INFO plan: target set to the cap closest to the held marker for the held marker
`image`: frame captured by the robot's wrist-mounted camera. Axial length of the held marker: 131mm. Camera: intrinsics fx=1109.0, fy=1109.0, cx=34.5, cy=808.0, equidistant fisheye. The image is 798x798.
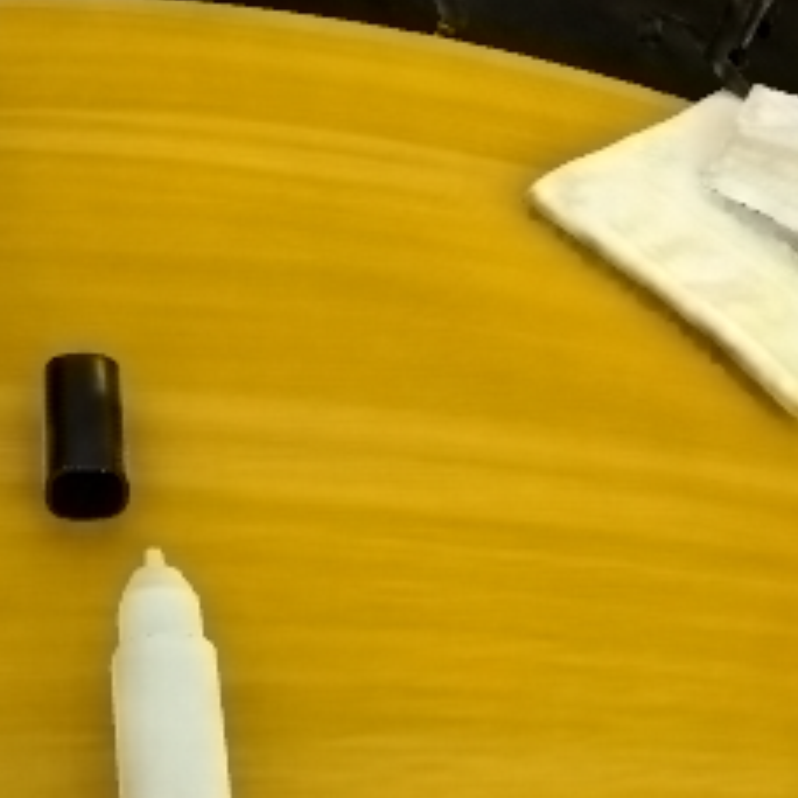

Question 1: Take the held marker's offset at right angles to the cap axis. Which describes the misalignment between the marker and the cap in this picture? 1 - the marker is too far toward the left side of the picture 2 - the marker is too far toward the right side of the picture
2

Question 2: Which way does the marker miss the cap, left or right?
right

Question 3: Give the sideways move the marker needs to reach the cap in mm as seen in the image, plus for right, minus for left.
-12 mm

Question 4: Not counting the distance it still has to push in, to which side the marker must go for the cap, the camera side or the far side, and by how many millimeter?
To the far side, 12 mm.

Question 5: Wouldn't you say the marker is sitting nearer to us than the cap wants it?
Yes

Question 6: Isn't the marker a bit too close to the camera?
Yes
